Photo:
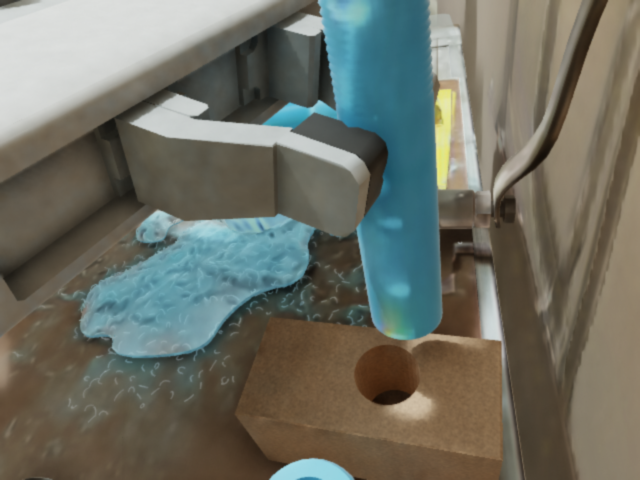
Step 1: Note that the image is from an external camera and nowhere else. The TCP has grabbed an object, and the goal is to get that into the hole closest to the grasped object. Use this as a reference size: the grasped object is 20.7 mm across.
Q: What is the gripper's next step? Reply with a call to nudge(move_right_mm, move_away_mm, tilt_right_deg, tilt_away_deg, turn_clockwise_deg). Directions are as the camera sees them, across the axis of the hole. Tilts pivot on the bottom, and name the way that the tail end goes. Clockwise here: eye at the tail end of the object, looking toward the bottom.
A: nudge(-8.6, -5.9, 0, -8, 0)
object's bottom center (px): [406, 313]
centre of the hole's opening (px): [386, 373]
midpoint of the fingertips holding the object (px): [407, 151]
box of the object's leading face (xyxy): [371, 289, 442, 341]
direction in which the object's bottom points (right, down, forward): [0.18, 0.78, 0.60]
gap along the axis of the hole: 23.5 mm
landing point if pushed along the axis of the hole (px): [410, 354]
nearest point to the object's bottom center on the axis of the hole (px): [379, 334]
